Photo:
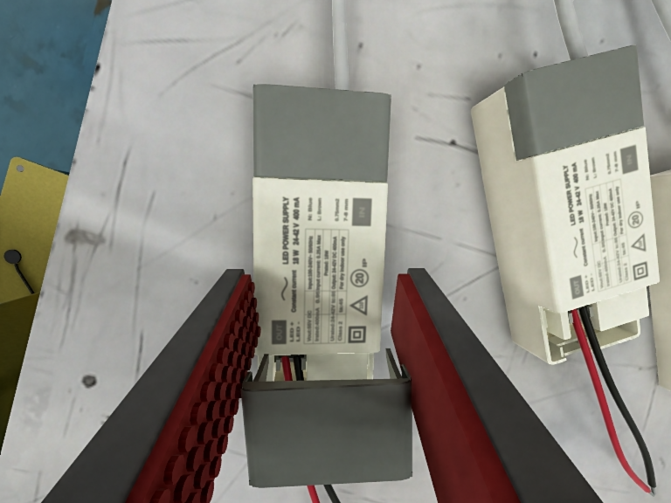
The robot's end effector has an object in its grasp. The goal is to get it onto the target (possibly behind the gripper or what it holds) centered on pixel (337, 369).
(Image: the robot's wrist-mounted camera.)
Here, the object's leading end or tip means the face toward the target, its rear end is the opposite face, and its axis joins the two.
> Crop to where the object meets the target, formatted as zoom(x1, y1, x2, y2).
zoom(260, 280, 450, 470)
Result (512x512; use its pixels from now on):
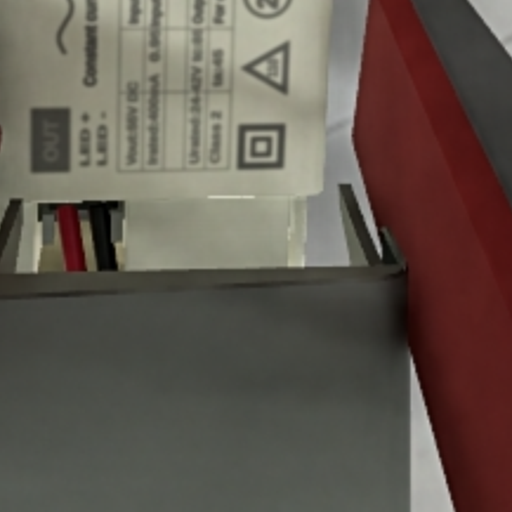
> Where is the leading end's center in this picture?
(185, 287)
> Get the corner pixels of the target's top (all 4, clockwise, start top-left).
(125, 193), (292, 186), (289, 286), (125, 295)
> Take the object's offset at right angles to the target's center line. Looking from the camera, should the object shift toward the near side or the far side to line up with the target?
Far side
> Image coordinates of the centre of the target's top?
(209, 240)
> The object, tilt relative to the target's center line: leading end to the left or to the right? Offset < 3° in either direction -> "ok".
right
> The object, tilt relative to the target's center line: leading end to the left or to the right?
right
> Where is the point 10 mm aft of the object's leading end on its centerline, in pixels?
(185, 352)
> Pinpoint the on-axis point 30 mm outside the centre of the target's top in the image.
(251, 437)
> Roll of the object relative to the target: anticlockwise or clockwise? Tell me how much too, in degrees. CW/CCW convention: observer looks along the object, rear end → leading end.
anticlockwise, 3°
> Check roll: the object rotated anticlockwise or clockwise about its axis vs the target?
anticlockwise
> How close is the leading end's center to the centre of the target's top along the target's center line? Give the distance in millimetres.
10.1 mm
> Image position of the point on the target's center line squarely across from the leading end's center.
(220, 290)
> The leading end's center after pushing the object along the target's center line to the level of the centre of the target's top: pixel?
(178, 237)
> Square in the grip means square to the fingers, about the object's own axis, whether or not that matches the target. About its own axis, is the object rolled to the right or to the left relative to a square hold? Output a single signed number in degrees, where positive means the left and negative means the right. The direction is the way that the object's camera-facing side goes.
2
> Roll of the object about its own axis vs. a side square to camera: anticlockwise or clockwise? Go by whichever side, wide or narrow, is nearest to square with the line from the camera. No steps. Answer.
anticlockwise
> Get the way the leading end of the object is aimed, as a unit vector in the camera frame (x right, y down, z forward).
[-0.02, -0.13, 0.99]
